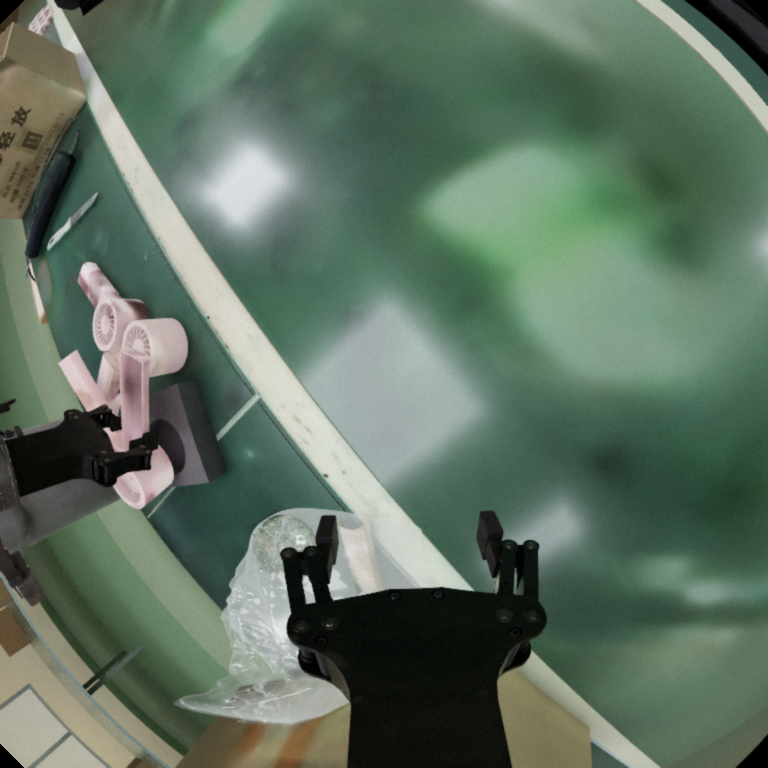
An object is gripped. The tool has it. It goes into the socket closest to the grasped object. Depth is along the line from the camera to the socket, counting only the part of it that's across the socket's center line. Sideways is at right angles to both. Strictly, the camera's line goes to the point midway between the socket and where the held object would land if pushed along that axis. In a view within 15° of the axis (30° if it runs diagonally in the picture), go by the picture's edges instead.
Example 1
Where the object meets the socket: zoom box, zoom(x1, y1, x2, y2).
zoom(100, 390, 230, 520)
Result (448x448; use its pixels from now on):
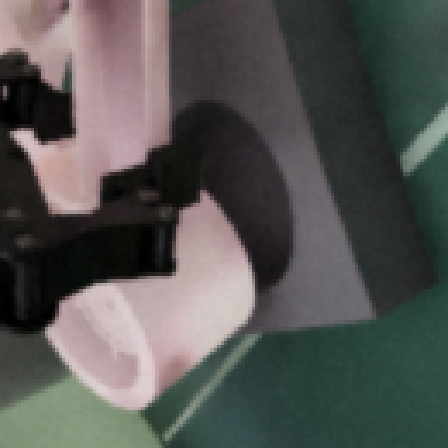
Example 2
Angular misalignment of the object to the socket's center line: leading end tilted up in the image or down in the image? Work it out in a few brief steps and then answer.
Leading end at [187, 249]
30 mm back along its center line: [125, 294]
If it were straight, that would be at [119, 279]
The difference has a component of 15.8 px down in the image
At about 3.31 px/mm, that's 15.8 / 3.31 = 4.8 mm
Its rear end leans asin(4.8 / 30) = 9° that way, so its leading end points up in the image
So: up
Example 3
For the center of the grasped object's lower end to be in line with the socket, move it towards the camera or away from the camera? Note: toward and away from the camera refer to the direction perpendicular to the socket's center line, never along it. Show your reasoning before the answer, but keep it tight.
Leading end at [187, 249], socket at [225, 198]
Gap along the axis ≈ 8.3 mm
Pushed straight in, it lands at [205, 241]
Its miss has a component of 35.1 px away from the camera
Scale that way ≈ 1.77 px/mm
Offset = 35.1 / 1.77 = 19.8 mm
So: towards
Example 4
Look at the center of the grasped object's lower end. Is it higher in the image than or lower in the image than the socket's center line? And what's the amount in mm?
lower, 10.1 mm
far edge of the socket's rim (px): [175, 221]
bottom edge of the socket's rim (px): [265, 291]
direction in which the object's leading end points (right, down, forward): [0.21, -0.31, 0.93]
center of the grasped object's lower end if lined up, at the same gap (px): [207, 206]
